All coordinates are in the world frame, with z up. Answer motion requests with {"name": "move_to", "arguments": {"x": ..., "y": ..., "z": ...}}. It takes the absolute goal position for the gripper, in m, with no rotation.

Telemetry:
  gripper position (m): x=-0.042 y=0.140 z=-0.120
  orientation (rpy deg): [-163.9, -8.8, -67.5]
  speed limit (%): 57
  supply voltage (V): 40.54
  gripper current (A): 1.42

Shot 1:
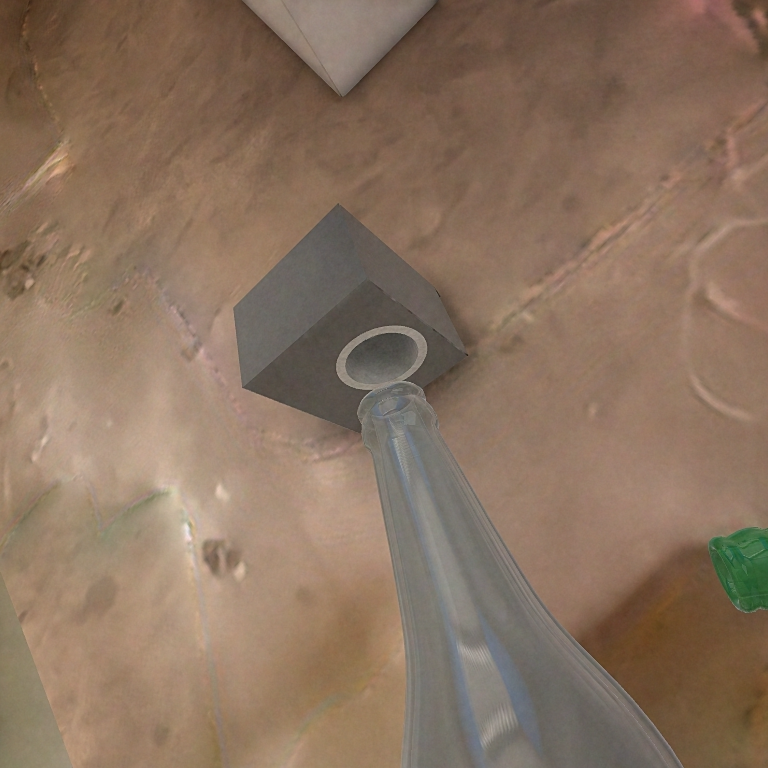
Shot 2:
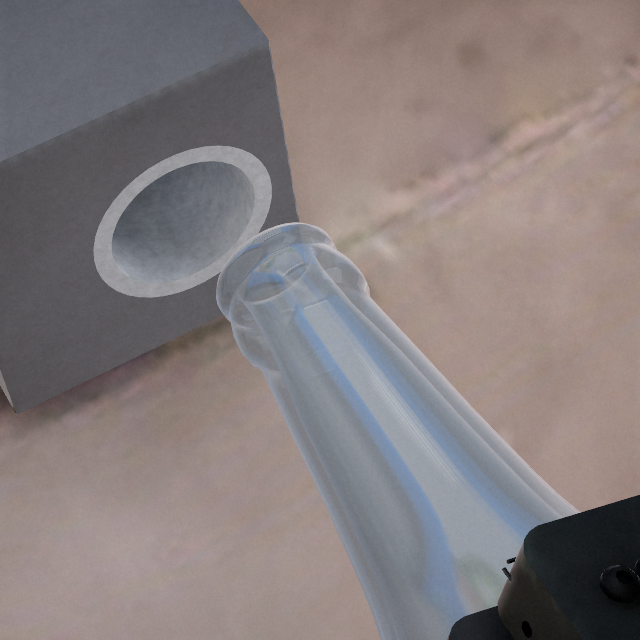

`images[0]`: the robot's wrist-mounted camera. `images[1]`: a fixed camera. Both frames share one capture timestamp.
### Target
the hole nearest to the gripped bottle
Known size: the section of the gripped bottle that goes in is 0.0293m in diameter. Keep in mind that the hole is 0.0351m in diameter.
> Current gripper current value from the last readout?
1.42 A

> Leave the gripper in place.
{"name": "move_to", "arguments": {"x": -0.042, "y": 0.140, "z": -0.120}}
